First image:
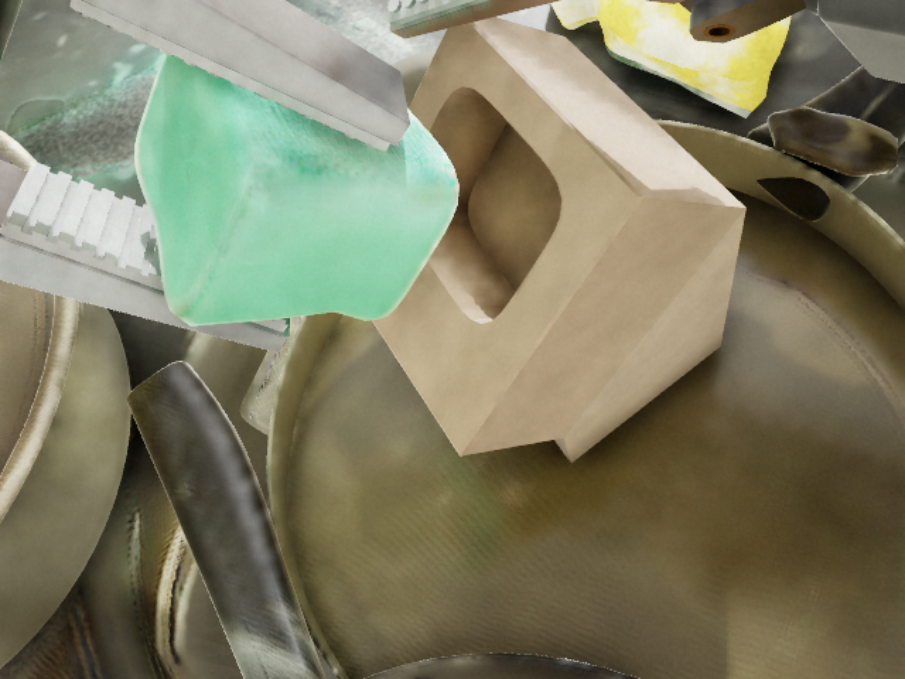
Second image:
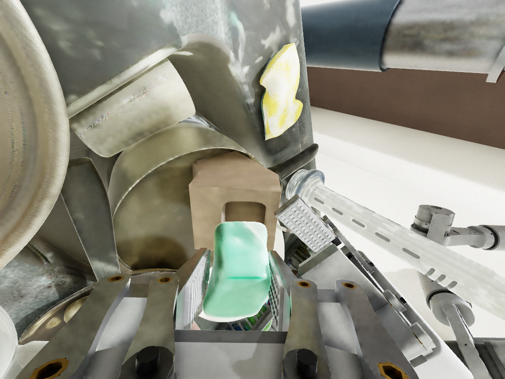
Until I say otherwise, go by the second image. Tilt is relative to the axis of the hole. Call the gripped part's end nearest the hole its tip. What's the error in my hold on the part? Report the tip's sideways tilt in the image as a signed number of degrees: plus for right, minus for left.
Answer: -3.5°

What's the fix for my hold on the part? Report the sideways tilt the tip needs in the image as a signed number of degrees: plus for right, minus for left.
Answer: 3.5°

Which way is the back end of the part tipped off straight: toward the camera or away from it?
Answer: The back end is tipped away from the camera.

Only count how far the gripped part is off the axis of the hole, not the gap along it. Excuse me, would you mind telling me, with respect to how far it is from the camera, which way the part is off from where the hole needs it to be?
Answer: Too near the camera
